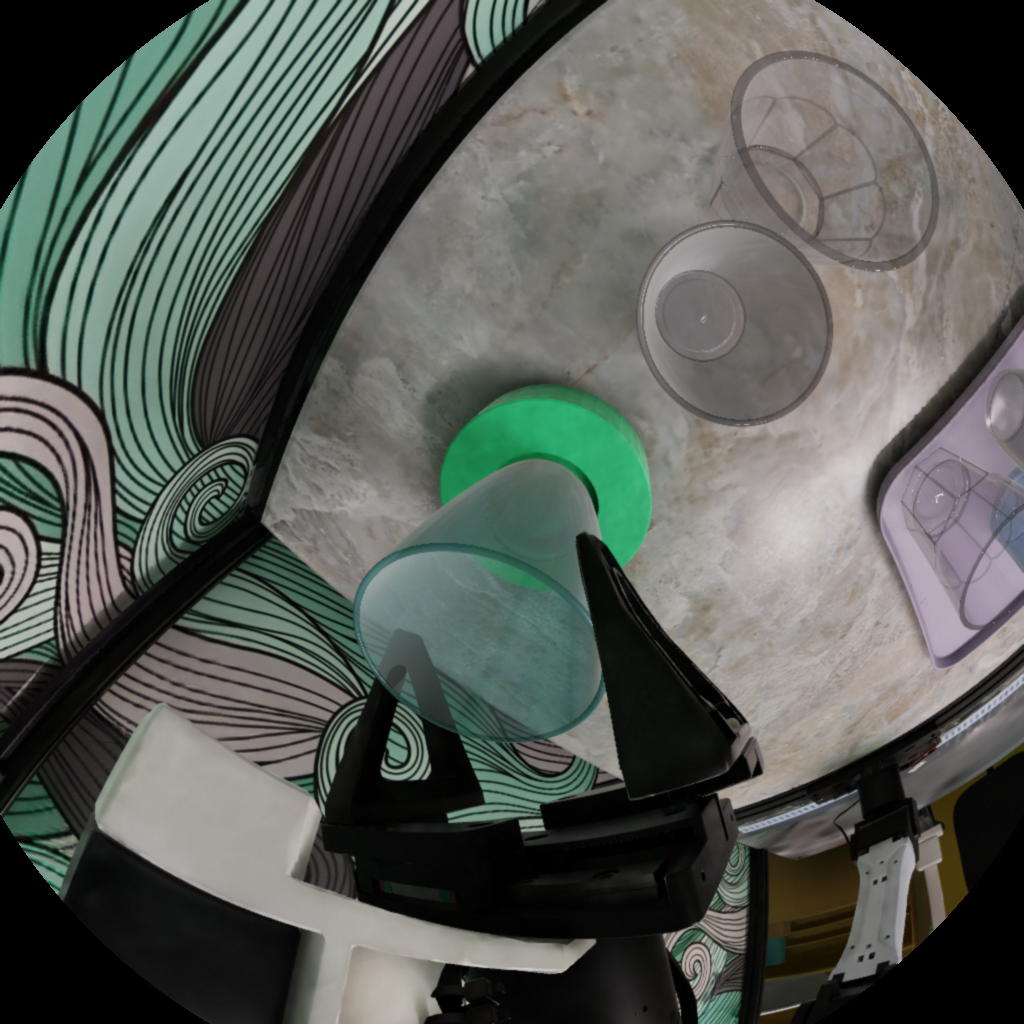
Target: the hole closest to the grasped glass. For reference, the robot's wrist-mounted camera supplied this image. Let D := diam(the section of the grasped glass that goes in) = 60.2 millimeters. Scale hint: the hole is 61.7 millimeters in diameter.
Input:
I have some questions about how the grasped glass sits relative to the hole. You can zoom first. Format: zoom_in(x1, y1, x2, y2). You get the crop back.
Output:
zoom_in(390, 330, 770, 710)
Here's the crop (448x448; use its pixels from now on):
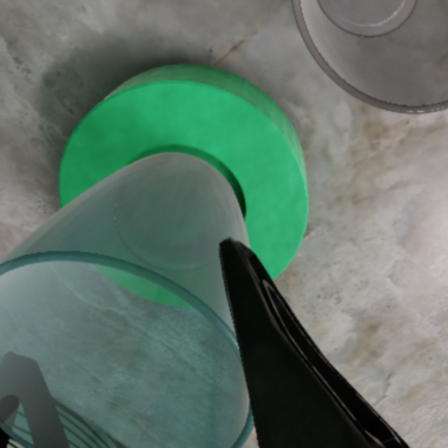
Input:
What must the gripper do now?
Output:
Swing the grasped glass's rear end 6 degrees farther from the camera, pivoting on its leading end. Then push it straight in.
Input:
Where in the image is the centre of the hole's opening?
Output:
x=177, y=208
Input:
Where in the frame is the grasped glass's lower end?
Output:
x=175, y=211
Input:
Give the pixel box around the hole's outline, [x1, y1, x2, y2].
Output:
[112, 144, 245, 264]
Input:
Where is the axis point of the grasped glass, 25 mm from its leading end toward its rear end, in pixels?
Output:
x=165, y=236
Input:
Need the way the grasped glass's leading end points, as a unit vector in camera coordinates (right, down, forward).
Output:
[0.22, -0.40, 0.89]
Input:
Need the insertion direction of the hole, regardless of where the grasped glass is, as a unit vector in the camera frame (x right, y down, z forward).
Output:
[0.25, -0.48, 0.84]
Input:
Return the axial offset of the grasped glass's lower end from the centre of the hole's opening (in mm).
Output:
3.3
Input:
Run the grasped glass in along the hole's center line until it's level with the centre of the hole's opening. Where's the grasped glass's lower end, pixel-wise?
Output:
x=176, y=208
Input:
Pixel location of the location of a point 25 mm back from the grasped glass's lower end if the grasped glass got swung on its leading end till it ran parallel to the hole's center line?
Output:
x=163, y=241
